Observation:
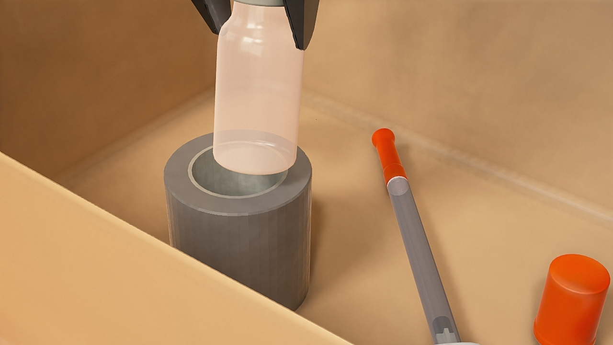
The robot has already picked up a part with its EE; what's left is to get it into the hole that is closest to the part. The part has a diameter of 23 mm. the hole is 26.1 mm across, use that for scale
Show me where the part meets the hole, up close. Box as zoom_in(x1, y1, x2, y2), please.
zoom_in(90, 0, 430, 340)
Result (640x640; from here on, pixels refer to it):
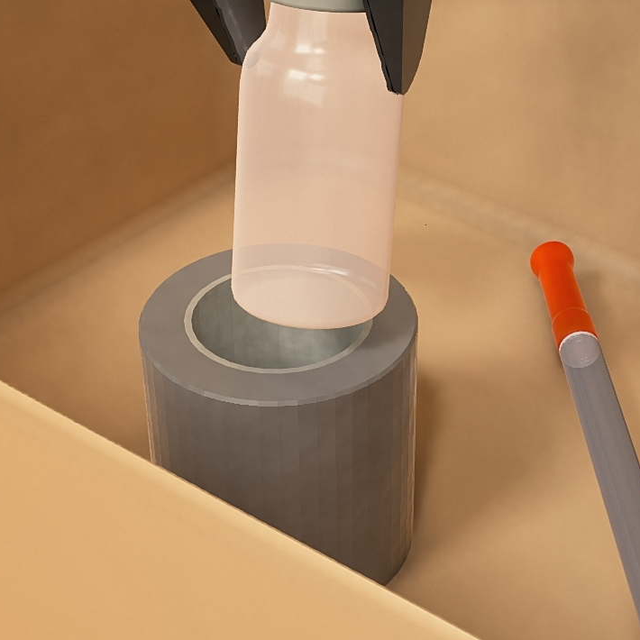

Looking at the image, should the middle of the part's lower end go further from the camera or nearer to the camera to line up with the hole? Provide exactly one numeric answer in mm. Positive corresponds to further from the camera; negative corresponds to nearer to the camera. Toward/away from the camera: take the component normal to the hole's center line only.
2.2

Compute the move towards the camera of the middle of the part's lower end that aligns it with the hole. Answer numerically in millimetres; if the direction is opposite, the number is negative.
-2.2

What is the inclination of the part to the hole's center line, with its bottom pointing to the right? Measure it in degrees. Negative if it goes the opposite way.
-5

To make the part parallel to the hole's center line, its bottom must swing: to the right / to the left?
right

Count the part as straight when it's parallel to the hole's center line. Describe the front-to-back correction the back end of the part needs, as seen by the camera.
Leaning toward the camera

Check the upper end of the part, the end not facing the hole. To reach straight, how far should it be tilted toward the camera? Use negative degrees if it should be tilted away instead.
12°

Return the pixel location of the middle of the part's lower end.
[309, 302]

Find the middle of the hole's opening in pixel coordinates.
[278, 316]

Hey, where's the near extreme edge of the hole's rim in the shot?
[279, 369]

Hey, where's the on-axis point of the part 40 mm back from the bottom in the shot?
[325, 35]

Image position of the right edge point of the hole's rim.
[365, 314]

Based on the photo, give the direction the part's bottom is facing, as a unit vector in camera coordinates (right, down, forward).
[-0.08, 0.92, 0.39]

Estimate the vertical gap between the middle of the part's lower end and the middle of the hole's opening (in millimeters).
4.0 mm

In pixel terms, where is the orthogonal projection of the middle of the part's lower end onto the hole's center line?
[278, 294]

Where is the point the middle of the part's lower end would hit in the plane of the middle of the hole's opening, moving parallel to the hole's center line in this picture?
[309, 324]
